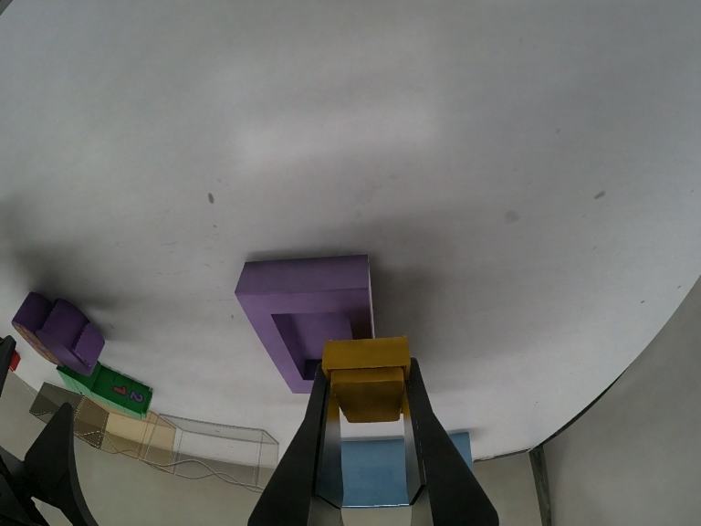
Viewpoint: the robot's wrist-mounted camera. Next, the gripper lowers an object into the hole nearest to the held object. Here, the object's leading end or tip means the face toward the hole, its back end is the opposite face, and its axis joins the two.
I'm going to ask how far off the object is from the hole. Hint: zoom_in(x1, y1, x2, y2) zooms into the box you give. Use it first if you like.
zoom_in(160, 130, 510, 480)
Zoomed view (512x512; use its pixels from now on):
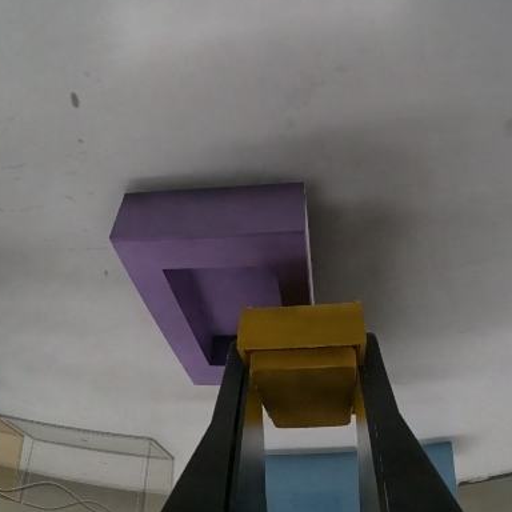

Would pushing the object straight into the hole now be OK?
Not yet. Tilt the object's back end 3 degrees toward the viewer, pivoting on its leading end. Shift the object 23.4 mm to the left and 5.8 mm away from the viewer. Then guide it straight in.

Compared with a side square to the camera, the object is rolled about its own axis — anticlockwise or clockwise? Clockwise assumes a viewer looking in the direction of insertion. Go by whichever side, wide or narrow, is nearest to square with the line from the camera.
anticlockwise

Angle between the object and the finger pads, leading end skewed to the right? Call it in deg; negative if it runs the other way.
0

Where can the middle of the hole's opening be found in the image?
[236, 325]

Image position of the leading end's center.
[306, 333]

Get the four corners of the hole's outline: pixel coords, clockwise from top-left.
[161, 268], [274, 265], [292, 365], [209, 365]

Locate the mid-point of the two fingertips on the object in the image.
[307, 362]

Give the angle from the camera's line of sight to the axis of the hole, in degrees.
60 degrees

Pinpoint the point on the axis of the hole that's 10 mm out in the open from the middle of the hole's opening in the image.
[233, 351]

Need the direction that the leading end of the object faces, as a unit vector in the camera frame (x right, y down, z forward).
[0.01, -0.72, 0.69]

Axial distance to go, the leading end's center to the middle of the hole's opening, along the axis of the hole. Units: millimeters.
5.4 mm

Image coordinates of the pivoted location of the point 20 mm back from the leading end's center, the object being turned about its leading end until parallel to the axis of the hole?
[307, 390]

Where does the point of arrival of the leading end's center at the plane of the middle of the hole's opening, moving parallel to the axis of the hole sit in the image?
[306, 319]
